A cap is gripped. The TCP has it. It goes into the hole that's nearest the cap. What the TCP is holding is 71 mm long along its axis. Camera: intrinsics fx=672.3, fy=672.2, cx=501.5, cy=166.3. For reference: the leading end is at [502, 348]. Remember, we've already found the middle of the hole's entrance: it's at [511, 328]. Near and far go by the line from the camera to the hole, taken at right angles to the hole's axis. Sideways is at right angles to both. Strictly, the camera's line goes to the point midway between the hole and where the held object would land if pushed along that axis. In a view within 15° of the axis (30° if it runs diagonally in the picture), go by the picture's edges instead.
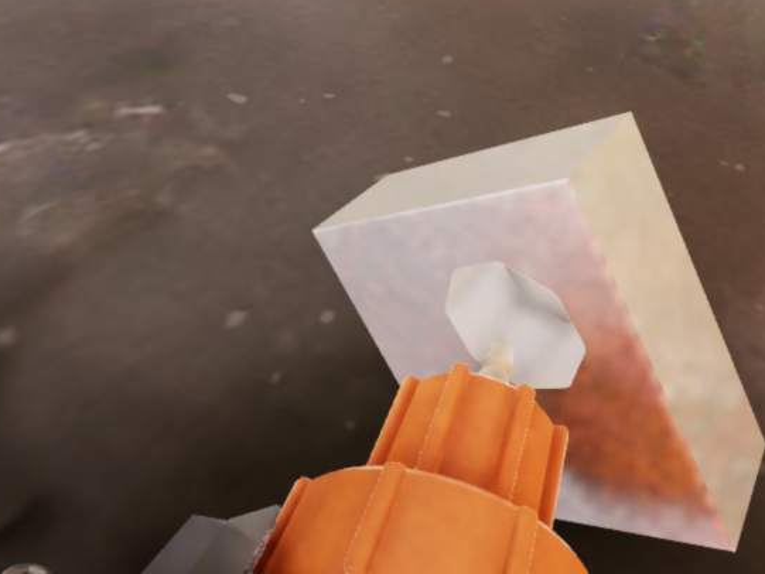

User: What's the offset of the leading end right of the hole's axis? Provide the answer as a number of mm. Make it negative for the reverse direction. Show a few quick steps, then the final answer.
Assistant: Leading end at [502, 348], hole at [511, 328]
Gap along the axis ≈ 7.5 mm
Pushed straight in, it lands at [516, 330]
Its miss has a component of 5.9 px right
Scale that way ≈ 3.82 px/mm
Offset = 5.9 / 3.82 = 1.5 mm
Answer: 1.5
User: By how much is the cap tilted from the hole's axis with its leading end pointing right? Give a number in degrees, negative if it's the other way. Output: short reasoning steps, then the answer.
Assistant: Leading end at [502, 348]
50 mm back along its center line: [443, 545]
If it were straight, that would be at [378, 509]
The difference has a component of 73.8 px right
At about 5.14 px/mm, that's 73.8 / 5.14 = 14.4 mm
Its rear end leans asin(14.4 / 50) = 17° that way, so its leading end points left
Answer: -17
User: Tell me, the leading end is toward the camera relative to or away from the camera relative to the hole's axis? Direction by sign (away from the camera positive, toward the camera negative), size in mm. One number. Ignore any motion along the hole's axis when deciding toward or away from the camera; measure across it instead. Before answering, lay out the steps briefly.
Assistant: Leading end at [502, 348], hole at [511, 328]
Gap along the axis ≈ 7.5 mm
Pushed straight in, it lands at [516, 330]
Its miss has a component of 1.9 px toward the camera
Scale that way ≈ 2.38 px/mm
Offset = 1.9 / 2.38 = 0.8 mm
Answer: -0.8
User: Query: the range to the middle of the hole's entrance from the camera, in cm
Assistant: 18.4 cm
